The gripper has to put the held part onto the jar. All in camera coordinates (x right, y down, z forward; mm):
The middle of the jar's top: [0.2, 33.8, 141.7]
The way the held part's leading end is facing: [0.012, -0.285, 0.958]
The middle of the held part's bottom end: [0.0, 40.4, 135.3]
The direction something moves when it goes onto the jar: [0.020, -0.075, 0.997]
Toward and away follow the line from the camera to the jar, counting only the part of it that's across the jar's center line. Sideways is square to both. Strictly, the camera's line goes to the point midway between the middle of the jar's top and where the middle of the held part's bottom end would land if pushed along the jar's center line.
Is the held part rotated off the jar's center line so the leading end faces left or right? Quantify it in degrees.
left, 1.1°
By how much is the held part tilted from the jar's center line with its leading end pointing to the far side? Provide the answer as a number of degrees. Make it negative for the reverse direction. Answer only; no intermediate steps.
-12.3
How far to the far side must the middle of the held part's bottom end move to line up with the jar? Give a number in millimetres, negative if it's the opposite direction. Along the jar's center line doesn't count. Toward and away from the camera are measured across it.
-6
